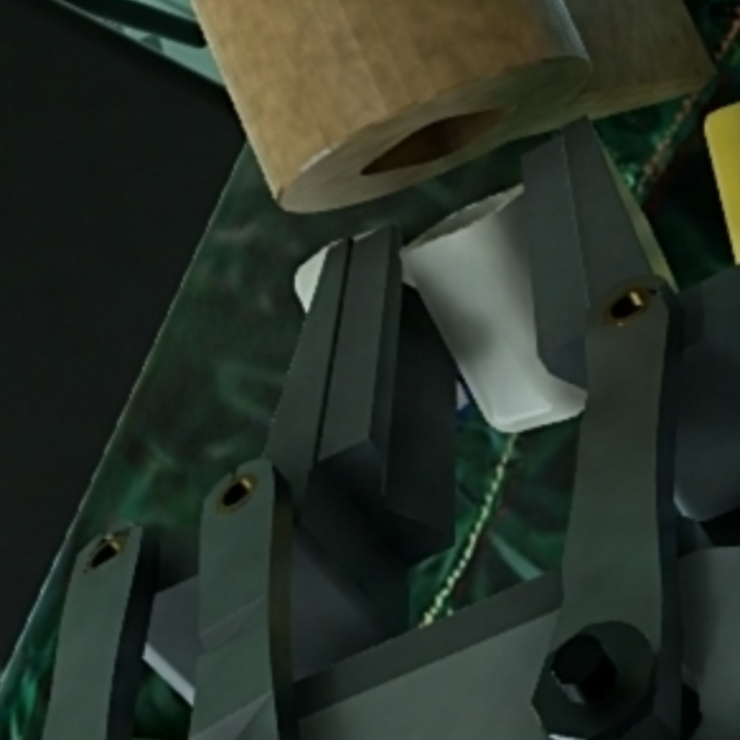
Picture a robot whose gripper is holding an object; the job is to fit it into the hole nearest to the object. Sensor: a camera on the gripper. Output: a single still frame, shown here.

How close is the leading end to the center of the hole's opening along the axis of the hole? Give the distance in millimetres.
14.0 mm

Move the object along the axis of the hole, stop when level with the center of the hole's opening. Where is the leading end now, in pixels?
(432, 136)

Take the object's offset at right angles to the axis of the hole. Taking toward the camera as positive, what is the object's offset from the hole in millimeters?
4.9 mm

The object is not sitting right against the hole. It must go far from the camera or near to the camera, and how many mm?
Far from the camera, by 4.9 mm.

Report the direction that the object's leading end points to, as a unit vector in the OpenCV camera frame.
[-0.46, -0.88, -0.15]

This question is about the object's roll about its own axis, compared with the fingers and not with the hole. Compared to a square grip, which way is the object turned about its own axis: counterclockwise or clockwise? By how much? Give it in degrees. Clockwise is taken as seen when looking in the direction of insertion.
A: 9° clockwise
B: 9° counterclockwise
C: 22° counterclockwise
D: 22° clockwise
C

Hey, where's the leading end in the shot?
(467, 215)

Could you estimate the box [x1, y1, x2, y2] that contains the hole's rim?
[360, 106, 515, 175]

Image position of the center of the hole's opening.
(438, 141)

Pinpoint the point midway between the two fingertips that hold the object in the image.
(488, 242)

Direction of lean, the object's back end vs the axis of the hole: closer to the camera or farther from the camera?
Farther

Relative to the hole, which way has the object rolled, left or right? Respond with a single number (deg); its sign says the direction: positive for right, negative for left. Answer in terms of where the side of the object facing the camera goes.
+7

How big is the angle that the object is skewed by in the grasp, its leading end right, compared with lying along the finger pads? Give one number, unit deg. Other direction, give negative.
+1

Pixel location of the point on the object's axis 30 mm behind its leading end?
(552, 376)

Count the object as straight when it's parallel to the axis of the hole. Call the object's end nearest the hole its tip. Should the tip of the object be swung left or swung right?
It should be swung right.
